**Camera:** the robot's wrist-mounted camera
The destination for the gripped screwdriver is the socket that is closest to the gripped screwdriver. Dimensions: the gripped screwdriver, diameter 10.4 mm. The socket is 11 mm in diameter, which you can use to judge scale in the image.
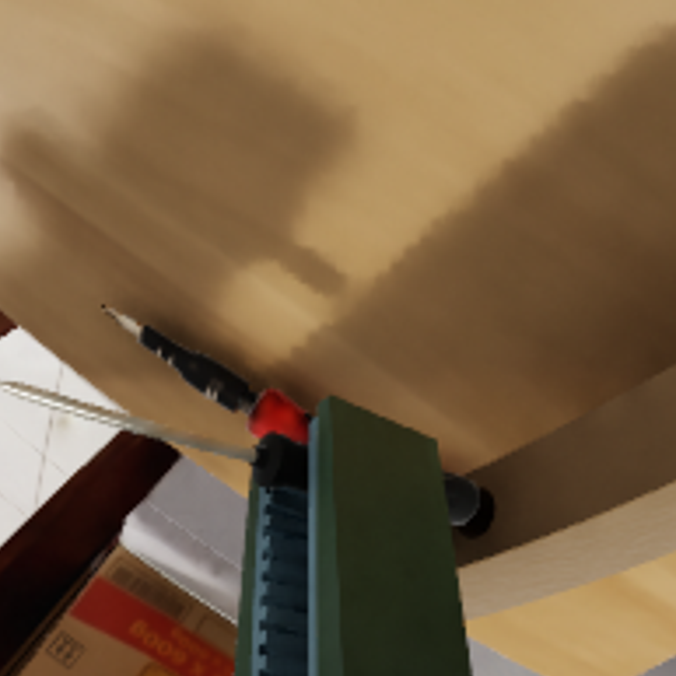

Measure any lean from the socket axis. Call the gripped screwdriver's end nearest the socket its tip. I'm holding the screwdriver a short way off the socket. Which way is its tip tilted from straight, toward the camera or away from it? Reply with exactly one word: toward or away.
away

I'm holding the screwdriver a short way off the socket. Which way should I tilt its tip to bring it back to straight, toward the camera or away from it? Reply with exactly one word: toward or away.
toward

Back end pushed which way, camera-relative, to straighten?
Away from the camera.

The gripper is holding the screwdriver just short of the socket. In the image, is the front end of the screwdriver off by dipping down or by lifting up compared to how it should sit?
up

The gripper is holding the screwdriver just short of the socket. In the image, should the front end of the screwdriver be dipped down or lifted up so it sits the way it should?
down

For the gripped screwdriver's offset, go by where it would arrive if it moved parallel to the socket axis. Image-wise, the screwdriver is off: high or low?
High

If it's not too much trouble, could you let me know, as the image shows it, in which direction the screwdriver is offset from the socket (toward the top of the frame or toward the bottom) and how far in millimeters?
Toward the top of the frame, 2 mm
